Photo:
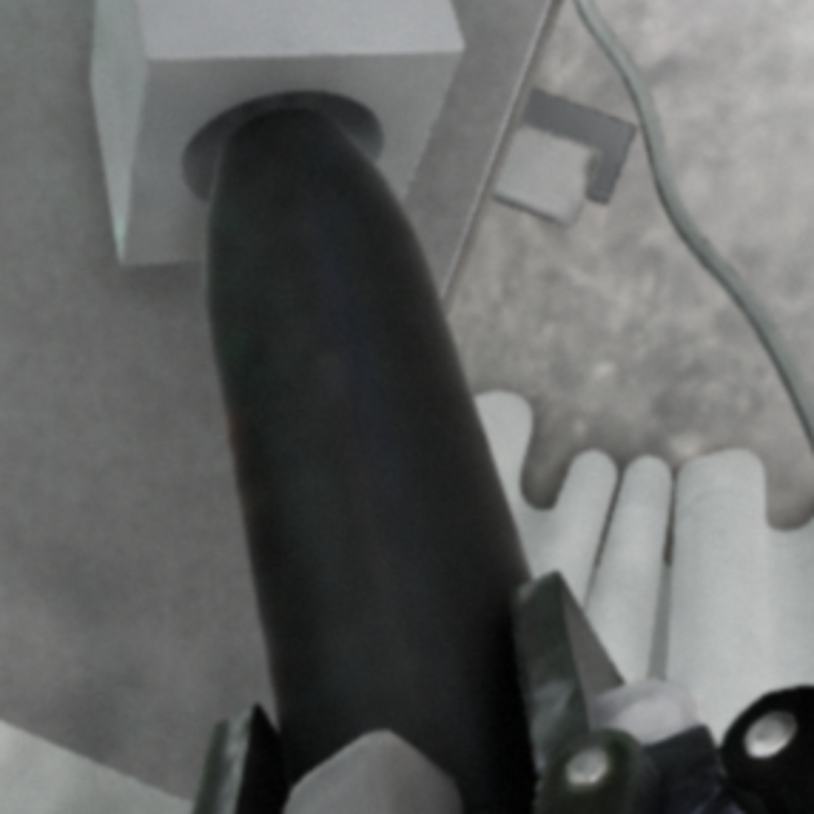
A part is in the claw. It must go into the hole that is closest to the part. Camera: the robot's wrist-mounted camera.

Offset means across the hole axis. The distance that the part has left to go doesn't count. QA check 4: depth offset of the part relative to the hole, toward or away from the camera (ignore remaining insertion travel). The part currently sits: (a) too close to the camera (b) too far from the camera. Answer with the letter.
a

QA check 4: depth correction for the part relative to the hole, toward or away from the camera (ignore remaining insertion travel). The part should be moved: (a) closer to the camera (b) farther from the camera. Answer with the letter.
b

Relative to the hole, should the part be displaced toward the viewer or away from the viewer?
Away from the viewer

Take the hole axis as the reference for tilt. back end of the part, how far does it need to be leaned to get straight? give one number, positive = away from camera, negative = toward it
+14°

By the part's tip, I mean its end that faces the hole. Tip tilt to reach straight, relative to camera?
14° toward the camera.

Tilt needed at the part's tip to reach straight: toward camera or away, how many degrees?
Toward, 14°
